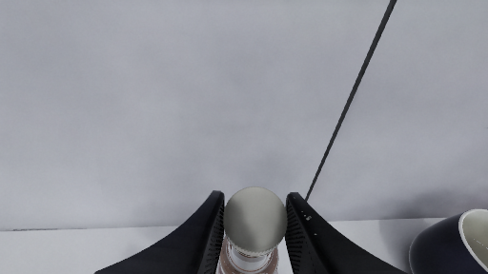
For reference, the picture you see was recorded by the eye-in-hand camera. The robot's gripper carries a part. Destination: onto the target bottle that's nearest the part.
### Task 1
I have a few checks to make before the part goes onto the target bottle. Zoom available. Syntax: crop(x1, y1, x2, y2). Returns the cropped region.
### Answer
crop(180, 154, 300, 274)
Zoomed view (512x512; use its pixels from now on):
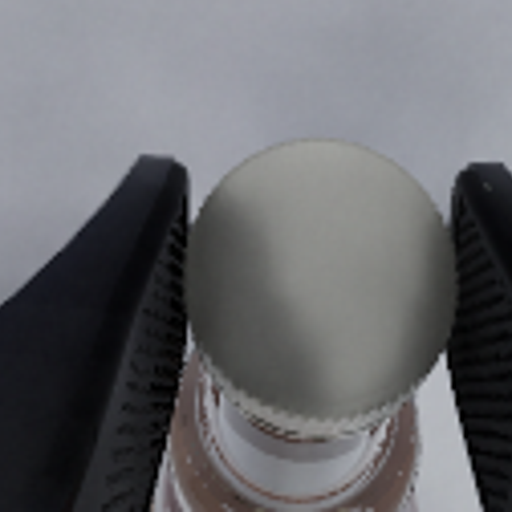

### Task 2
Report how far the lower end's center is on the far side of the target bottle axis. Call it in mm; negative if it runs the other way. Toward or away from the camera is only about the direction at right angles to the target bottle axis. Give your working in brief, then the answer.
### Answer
Lower end at (315, 297), target bottle at (303, 355)
Gap along the axis ≈ 8.6 mm
Pushed straight on, it lands at (311, 326)
Its miss has a component of 29.2 px away from the camera
Scale that way ≈ 7.69 px/mm
Offset = 29.2 / 7.69 = 3.8 mm
=> 3.8

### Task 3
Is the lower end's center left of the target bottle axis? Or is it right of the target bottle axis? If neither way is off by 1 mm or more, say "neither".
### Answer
neither

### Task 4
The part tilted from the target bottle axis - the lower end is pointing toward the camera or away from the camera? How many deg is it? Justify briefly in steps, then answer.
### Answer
Lower end at (315, 297)
10 mm back along its center line: (319, 278)
If it were straight, that would be at (321, 260)
The difference has a component of 17.0 px toward the camera
At about 8.08 px/mm, that's 17.0 / 8.08 = 2.1 mm
Its upper end leans asin(2.1 / 10) = 12° that way, so its lower end points away from the camera
=> 12° away

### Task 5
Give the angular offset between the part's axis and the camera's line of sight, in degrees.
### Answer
13

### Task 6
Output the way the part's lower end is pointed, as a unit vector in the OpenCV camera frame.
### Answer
[0.00, 0.55, 0.84]

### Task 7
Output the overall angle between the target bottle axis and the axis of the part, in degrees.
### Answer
12
